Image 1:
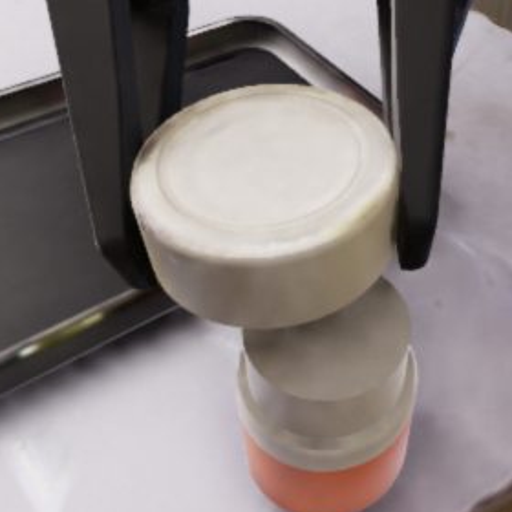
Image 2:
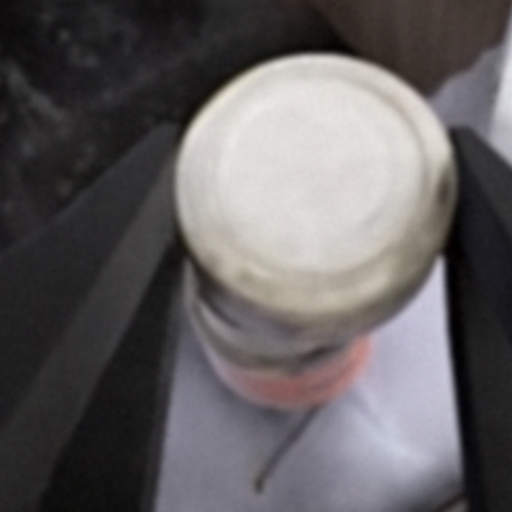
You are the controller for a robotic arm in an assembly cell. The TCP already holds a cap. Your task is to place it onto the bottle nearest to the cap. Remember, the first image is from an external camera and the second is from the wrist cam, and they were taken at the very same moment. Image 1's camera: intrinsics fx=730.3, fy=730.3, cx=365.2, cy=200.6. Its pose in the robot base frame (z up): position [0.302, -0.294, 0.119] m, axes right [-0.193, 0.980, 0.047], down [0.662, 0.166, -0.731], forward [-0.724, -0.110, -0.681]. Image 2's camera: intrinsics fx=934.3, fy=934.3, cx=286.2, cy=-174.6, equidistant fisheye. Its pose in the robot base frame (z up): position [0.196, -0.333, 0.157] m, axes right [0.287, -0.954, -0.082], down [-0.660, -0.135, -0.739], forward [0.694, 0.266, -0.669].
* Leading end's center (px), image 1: [275, 230]
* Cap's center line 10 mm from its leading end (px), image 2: [314, 185]
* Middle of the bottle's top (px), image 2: [273, 250]
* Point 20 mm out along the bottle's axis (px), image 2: [257, 189]
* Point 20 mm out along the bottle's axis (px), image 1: [328, 224]
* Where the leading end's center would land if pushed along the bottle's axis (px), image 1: [280, 310]
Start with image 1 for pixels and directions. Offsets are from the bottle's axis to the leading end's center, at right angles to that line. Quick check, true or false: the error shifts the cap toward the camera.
False
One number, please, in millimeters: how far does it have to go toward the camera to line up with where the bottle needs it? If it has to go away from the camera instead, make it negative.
+3 mm
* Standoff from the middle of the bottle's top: 16 mm
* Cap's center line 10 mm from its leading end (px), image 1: [268, 170]
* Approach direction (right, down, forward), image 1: [-0.05, 0.73, 0.68]
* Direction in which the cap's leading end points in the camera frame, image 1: [0.01, 0.74, 0.68]
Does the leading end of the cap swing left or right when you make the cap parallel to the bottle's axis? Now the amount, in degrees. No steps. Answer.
3° left
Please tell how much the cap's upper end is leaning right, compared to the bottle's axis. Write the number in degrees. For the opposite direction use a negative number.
-3
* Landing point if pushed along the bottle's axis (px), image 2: [321, 267]
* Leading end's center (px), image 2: [314, 219]
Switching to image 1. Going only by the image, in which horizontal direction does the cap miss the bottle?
Leftward
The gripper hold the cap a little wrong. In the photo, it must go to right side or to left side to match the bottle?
Right side
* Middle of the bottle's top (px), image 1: [326, 324]
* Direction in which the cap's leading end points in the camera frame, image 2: [0.03, 0.73, 0.68]
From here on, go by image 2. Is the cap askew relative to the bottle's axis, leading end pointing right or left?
Left
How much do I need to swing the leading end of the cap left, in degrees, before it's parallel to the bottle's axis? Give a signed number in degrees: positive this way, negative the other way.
-3
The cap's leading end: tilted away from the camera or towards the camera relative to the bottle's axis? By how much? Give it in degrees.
1° away
